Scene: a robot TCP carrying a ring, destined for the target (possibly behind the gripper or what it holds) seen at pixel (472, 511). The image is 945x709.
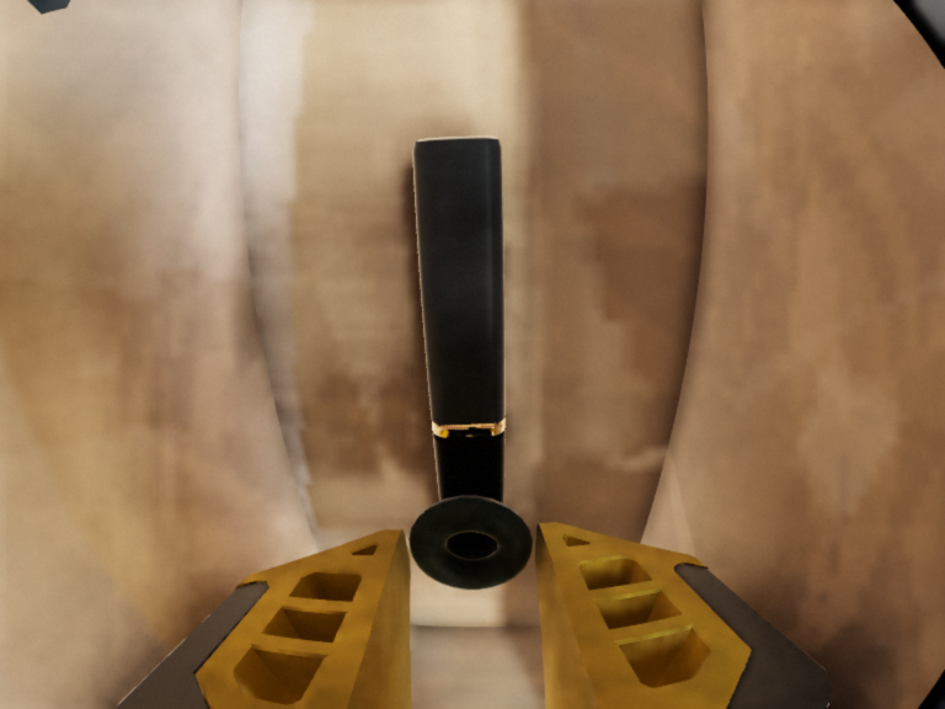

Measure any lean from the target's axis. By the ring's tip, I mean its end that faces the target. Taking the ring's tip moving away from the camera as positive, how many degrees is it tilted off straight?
2°
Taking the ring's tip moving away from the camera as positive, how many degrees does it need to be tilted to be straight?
-2°
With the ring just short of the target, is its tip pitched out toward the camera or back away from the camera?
Back away from the camera
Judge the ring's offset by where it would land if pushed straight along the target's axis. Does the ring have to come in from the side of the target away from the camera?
Yes
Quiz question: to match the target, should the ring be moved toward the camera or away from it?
Toward it
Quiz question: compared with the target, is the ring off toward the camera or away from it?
Away from it
